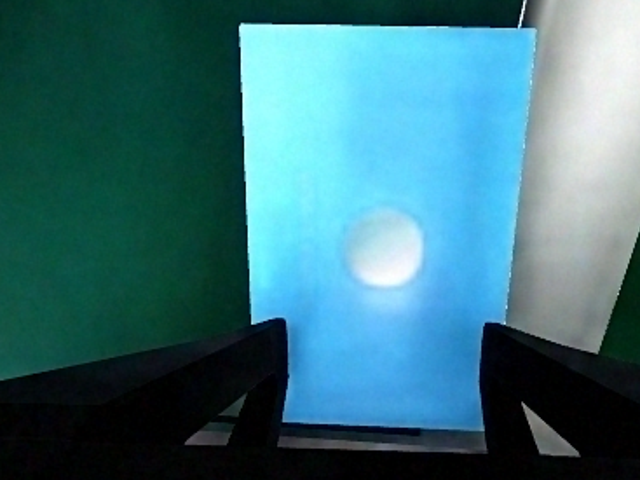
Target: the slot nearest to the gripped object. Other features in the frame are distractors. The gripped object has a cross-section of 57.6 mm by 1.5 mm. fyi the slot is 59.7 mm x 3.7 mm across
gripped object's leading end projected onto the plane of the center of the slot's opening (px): [373, 433]
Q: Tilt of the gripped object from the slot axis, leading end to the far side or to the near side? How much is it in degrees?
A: 1.4° to the near side
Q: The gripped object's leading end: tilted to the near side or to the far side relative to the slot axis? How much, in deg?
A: 1.4° to the near side
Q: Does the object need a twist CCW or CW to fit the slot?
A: It needs a 4.0° twist CW.
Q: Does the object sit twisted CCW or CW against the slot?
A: It sits twisted 4.0° CCW.
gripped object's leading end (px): [373, 425]
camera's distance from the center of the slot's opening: 14.0 cm
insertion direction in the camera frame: [-0.01, 0.94, 0.33]
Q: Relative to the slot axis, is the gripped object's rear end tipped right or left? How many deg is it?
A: 0.9° right
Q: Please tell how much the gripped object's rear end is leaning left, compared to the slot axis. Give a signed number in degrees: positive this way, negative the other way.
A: -0.9
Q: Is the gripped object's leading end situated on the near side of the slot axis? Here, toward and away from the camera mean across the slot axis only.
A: yes
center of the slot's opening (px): [301, 424]
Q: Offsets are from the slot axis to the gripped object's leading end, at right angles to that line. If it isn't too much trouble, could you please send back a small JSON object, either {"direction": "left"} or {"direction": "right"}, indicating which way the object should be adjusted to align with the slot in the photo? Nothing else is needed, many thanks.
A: {"direction": "left"}
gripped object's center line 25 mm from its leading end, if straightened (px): [375, 327]
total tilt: 1.6°
